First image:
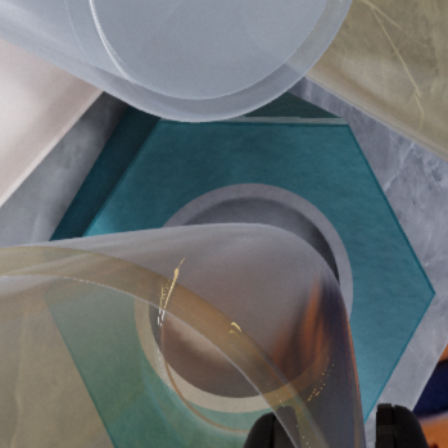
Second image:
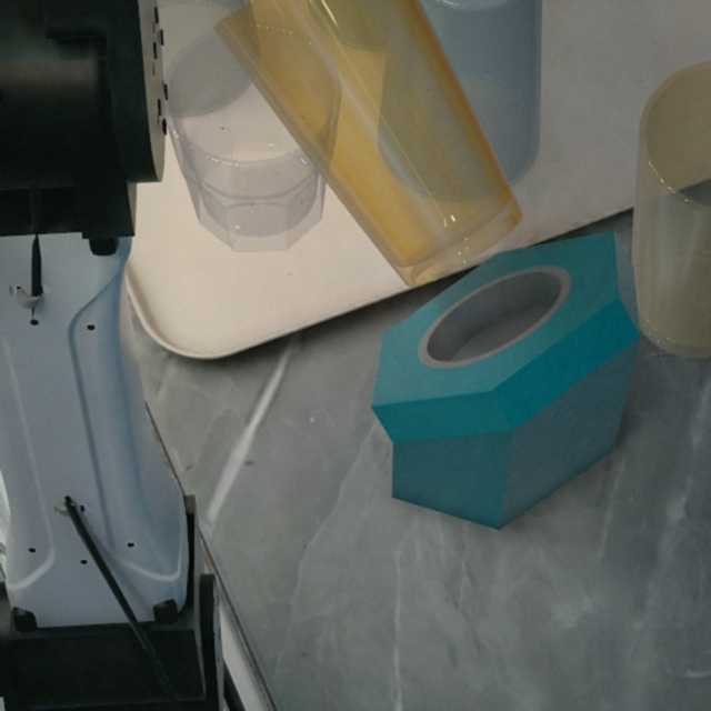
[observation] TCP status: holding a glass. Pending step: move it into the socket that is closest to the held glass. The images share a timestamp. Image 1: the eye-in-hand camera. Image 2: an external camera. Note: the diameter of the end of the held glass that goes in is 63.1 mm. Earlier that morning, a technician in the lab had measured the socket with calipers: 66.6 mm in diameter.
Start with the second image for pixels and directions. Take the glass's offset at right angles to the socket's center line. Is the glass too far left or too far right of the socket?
right
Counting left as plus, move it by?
3.3 mm
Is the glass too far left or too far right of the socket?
right
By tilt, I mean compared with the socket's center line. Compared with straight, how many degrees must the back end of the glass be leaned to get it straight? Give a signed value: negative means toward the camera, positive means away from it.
-13°
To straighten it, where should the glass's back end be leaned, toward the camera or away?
It should be leaned toward the camera.
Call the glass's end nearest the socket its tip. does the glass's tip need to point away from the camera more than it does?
yes
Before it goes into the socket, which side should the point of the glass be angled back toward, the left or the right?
It should be angled back toward the left.
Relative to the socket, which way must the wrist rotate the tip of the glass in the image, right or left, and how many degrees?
Left, 2 degrees
